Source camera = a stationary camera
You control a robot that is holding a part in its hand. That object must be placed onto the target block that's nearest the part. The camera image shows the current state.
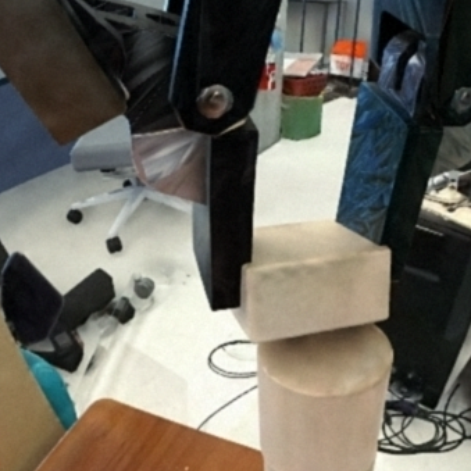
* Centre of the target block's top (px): [325, 346]
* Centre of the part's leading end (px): [299, 306]
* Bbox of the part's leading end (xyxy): [218, 276, 393, 346]
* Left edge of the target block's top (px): [256, 342]
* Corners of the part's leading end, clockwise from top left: [218, 294], [336, 276], [393, 320], [251, 346]
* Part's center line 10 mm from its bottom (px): [298, 261]
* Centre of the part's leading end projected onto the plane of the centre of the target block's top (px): [299, 323]
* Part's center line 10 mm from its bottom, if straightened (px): [301, 266]
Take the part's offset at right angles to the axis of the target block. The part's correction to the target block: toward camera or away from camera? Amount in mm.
Toward camera, 7 mm.
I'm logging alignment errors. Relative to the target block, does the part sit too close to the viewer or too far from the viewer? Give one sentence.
It sits too far from the viewer.
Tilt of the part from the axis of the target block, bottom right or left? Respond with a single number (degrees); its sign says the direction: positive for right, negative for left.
+5
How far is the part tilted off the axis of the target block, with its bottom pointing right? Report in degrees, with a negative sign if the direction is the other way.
+5
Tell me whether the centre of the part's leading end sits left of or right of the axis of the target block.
Left
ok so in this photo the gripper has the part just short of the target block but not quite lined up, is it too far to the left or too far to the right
too far to the left
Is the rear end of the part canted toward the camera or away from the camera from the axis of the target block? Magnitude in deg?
Away, 13 deg
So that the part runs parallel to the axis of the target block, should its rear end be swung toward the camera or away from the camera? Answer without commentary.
Toward
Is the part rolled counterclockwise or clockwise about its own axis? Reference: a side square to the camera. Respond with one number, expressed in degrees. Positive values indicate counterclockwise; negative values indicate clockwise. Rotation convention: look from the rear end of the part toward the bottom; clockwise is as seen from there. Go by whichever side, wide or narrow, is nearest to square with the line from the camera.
+19
